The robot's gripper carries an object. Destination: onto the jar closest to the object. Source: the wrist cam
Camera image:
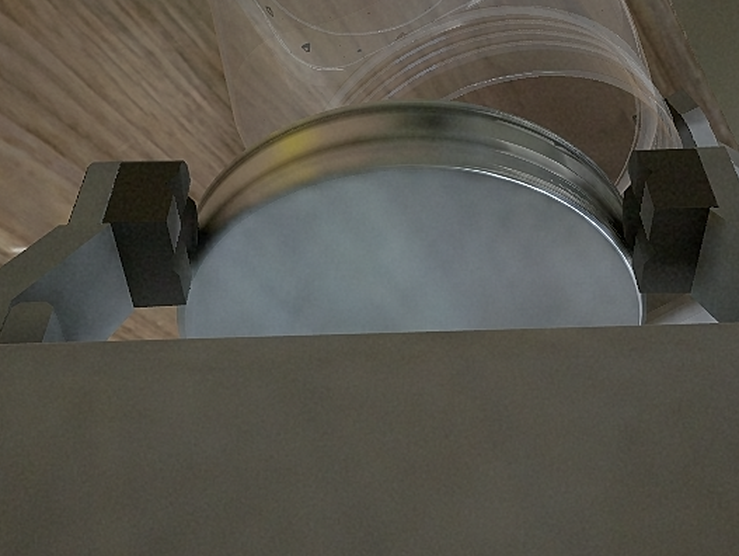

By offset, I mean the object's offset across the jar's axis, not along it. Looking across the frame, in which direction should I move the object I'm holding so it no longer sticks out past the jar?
To the right.
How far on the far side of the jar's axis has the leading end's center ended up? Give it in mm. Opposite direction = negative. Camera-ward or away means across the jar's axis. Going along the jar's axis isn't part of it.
-9.7
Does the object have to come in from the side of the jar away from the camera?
No
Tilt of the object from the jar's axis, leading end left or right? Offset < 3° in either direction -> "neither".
right
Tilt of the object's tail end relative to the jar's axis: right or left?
left
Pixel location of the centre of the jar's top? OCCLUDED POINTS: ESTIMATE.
(509, 228)
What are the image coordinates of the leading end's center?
(411, 276)
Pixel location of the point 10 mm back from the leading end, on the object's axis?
(412, 317)
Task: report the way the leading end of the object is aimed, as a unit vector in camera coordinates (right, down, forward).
[-0.02, -0.69, 0.72]
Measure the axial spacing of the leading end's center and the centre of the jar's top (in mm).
10.6
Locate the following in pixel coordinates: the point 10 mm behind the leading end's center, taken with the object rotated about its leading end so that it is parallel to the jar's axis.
(425, 315)
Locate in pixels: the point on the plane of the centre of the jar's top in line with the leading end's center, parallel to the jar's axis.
(398, 238)
